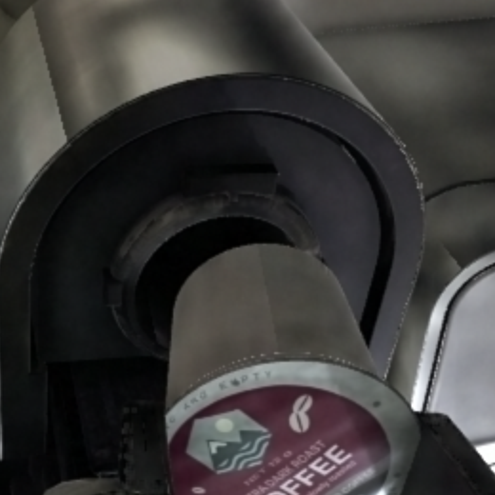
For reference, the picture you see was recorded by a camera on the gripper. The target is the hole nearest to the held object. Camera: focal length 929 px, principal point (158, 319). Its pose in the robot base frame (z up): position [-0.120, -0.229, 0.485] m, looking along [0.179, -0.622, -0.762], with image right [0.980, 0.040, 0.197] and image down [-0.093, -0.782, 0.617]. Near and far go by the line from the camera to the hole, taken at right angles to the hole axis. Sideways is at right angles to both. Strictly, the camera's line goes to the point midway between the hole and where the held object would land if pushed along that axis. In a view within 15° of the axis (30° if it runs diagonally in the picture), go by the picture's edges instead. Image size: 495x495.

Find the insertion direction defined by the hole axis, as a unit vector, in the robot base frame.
[0.00, 0.00, -1.00]
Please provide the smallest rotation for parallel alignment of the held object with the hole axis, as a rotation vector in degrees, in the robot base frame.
[1, 11, 0]
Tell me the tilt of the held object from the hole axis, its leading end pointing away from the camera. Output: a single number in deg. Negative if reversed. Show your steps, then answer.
Leading end at (258, 313)
30 mm back along its center line: (273, 408)
If it were straight, that would be at (302, 408)
The difference has a component of 8.6 px toward the camera
At about 3.49 px/mm, that's 8.6 / 3.49 = 2.5 mm
Its tail end leans asin(2.5 / 30) = 5° that way, so its leading end points away from the camera
Answer: 5
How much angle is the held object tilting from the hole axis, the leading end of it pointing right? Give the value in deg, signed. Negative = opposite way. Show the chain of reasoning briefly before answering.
Leading end at (258, 313)
30 mm back along its center line: (273, 408)
If it were straight, that would be at (302, 408)
The difference has a component of 25.9 px left
At about 5.22 px/mm, that's 25.9 / 5.22 = 5.0 mm
Its tail end leans asin(5.0 / 30) = 10° that way, so its leading end points right
Answer: 10
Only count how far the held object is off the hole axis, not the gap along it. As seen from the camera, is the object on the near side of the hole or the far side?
near
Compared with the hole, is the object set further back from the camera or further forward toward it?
Further forward
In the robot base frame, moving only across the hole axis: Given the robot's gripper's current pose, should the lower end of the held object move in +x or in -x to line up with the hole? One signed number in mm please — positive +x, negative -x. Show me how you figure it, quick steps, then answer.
Move right ≈ -6.1 mm, along [0.92, 0.40, 0.00]
Move away from the camera ≈ 21.8 mm, along [0.40, -0.92, 0.00]
x: -6.1 × 0.92 + 21.8 × 0.4 = 3.1 mm
Answer: 3.1
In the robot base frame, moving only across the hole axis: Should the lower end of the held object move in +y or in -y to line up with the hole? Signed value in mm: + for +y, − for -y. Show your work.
Move right ≈ -6.1 mm, along [0.92, 0.40, 0.00]
Move away from the camera ≈ 21.8 mm, along [0.40, -0.92, 0.00]
y: -6.1 × 0.4 + 21.8 × -0.92 = -22.5 mm
Answer: -22.5
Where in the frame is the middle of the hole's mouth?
(220, 290)
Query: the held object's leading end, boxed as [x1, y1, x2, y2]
[172, 241, 343, 377]
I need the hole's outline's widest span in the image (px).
174 px
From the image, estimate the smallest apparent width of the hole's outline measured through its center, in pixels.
132 px
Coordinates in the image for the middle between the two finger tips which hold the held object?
(277, 447)
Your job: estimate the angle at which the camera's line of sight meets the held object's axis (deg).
38°
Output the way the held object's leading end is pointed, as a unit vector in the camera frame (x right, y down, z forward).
[-0.01, -0.62, 0.79]
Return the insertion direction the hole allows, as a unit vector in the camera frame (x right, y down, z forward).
[-0.20, -0.62, 0.76]
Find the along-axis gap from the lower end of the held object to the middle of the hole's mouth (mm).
38.4 mm
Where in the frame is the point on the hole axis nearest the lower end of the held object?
(261, 388)
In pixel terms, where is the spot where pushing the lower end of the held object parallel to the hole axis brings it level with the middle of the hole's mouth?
(215, 219)
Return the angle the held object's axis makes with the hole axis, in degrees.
11°
